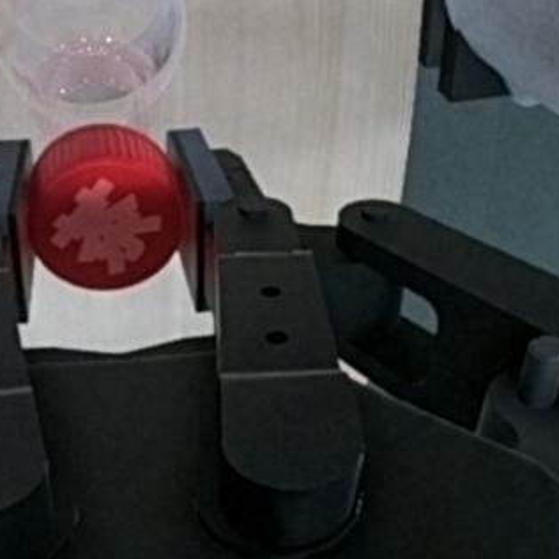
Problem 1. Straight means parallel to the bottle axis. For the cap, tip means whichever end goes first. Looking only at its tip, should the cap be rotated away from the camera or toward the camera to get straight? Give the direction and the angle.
Toward the camera, 7°

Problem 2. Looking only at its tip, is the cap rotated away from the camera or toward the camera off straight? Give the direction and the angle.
Away from the camera, 7°

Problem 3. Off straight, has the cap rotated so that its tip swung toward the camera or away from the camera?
Away from the camera
